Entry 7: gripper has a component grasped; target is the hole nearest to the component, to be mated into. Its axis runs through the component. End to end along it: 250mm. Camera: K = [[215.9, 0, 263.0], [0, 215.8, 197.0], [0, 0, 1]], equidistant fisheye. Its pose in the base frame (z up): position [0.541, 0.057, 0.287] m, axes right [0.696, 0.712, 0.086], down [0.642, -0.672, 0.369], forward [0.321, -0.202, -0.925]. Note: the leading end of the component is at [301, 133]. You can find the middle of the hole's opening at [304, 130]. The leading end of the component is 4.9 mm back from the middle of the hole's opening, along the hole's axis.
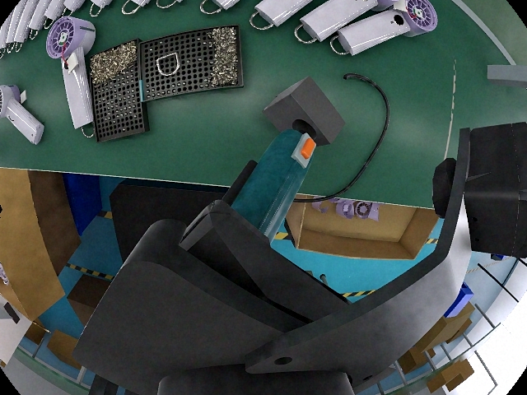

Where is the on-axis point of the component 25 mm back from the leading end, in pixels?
[293, 148]

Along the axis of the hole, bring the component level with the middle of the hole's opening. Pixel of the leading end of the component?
[304, 130]

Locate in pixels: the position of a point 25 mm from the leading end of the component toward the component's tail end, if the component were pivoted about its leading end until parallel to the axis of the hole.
[287, 150]

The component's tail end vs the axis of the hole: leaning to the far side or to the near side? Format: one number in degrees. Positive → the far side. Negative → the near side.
-19

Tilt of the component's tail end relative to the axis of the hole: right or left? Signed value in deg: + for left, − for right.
-6

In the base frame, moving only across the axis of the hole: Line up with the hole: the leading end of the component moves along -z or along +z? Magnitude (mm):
0.4 mm -z

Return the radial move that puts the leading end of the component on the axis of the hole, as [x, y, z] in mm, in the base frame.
[0.1, -0.2, -0.4]

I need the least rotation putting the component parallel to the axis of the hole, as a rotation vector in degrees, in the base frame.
[20, 0, 0]

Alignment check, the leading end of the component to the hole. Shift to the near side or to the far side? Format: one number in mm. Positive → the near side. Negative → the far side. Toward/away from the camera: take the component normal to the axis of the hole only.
-0.5

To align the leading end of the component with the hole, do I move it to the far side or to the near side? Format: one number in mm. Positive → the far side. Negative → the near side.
0.5
